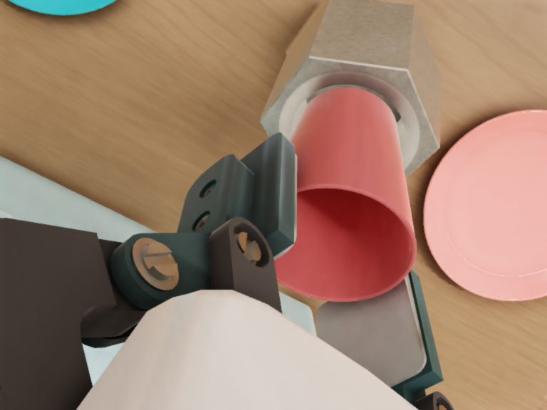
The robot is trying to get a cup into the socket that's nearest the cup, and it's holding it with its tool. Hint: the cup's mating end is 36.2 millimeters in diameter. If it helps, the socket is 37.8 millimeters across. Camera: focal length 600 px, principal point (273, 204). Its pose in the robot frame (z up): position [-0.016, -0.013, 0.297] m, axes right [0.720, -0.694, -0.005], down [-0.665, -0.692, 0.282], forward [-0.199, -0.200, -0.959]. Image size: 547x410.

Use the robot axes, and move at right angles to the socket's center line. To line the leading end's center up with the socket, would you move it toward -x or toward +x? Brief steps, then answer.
Move to the right ≈ 0.4 mm, along [0.58, -0.80, 0.15]
Move further from the camera ≈ 7.0 mm, along [-0.69, -0.58, -0.43]
x: 0.4 × 0.58 + 7.0 × -0.69 = -4.6 mm
Final answer: -x
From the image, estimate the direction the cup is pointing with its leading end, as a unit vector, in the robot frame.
[0.41, 0.19, -0.89]
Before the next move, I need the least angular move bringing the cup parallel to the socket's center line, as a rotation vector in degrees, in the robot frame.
[-2, -1, -1]
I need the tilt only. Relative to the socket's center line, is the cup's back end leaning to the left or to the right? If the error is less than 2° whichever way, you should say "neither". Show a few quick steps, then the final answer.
Leading end at (347, 129)
50 mm back along its center line: (333, 239)
If it were straight, that would be at (324, 236)
The difference has a component of 9.4 px to the right
At about 3.91 px/mm, that's 9.4 / 3.91 = 2.4 mm
Its back end leans asin(2.4 / 50) = 3° that way, so its leading end points to the left
Final answer: Right
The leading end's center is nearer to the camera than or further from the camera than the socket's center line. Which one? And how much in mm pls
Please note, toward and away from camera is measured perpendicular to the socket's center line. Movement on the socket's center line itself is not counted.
Nearer, 7.0 mm
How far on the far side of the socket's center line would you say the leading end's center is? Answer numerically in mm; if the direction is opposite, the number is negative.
-7.0
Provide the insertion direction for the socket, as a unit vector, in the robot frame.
[0.43, 0.15, -0.89]
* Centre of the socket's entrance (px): (347, 134)
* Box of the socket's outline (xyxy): [292, 84, 405, 179]
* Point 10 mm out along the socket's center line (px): (343, 152)
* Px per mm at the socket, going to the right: 3.0
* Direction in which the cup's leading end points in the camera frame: [0.16, -0.66, 0.74]
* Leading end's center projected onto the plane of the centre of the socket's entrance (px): (350, 117)
